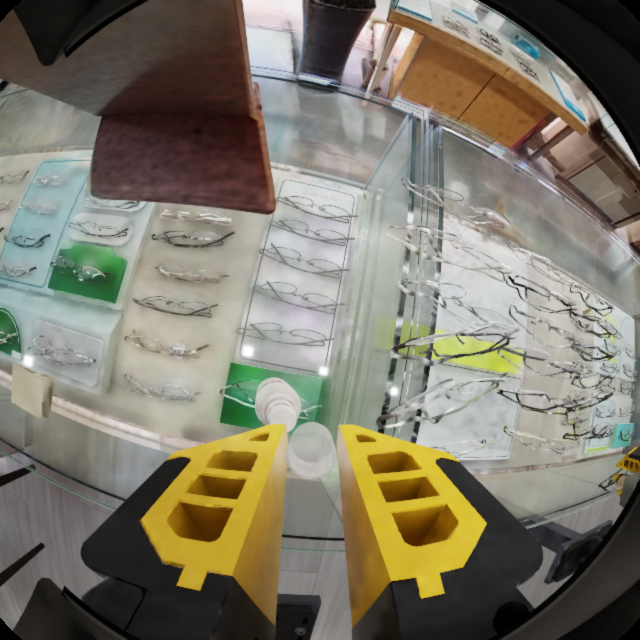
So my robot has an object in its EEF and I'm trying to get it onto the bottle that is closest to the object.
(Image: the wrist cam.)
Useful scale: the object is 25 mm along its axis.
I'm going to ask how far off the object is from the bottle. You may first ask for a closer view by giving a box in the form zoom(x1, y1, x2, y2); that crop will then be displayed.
zoom(250, 380, 350, 480)
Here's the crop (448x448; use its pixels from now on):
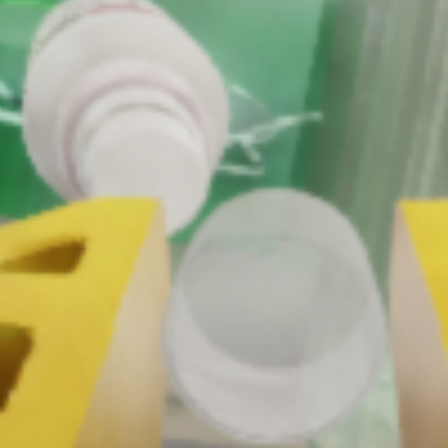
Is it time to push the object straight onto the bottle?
Not yet. Swing the object's back end 8.9 deg right and 4.8 deg toward the bottom of the picture, pivoting on its leading end. Move the object 10 mm left and 4 mm toward the top of the picture. Then guide it straight on.
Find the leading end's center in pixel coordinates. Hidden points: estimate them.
(276, 279)
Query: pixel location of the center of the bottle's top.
(148, 183)
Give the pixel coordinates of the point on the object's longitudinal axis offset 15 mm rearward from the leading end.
(275, 314)
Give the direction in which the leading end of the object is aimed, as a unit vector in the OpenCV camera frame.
[-0.02, 0.22, 0.97]
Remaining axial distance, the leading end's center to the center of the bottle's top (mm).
Can't tell exactly when looking along the axis: about 14 to 29 mm. A look from the side would settle it.
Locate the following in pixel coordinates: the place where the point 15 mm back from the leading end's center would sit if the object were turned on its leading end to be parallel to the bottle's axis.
(305, 329)
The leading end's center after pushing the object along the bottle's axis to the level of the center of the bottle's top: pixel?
(239, 217)
